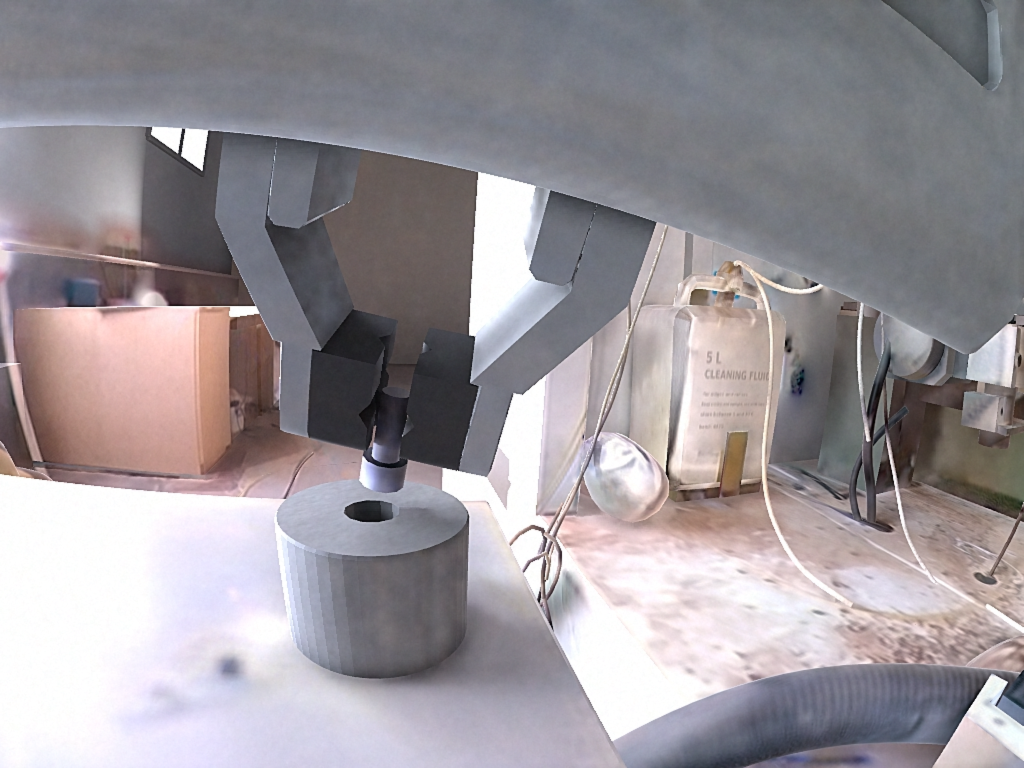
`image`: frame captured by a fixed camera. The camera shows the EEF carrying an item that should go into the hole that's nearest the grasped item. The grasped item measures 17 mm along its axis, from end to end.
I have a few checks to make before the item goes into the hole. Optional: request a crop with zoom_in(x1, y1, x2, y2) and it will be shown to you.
zoom_in(310, 360, 500, 550)
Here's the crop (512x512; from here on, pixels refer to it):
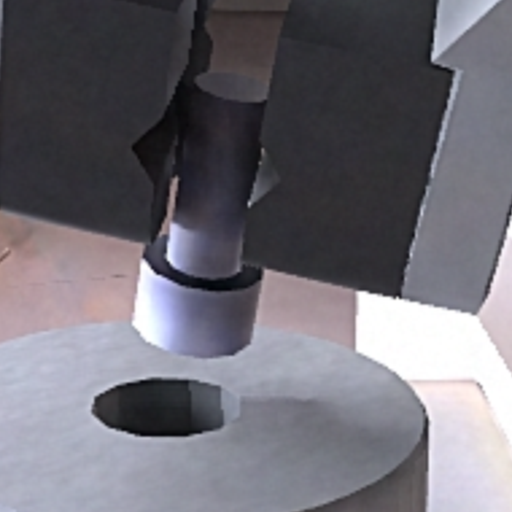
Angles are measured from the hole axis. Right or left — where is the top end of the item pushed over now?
It is pushed over to the right.
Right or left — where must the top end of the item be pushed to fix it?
It must be pushed to the left.
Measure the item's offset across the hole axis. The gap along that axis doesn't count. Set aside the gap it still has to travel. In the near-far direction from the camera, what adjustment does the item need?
Move it nearer the camera.
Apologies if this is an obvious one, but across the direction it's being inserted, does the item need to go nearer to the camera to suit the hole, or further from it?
nearer
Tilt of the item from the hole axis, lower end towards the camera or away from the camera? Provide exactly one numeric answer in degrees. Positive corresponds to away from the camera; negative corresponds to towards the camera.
+10
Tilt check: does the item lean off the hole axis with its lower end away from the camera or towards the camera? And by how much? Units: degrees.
Away, 10°
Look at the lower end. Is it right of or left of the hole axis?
Right
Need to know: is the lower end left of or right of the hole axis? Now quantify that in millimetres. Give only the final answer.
Right, 2 mm
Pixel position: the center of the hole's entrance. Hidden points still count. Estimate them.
[166, 406]
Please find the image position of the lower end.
[192, 326]
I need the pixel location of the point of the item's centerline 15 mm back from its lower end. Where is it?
[228, 114]
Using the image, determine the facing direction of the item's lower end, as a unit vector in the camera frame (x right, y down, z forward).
[-0.24, 0.93, 0.27]
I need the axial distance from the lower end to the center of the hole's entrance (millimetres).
5 mm
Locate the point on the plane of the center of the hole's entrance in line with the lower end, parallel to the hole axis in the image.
[194, 390]
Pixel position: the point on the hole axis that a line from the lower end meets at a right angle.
[164, 340]
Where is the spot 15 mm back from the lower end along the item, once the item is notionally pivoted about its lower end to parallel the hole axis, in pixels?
[192, 99]
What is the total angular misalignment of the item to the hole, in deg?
13°
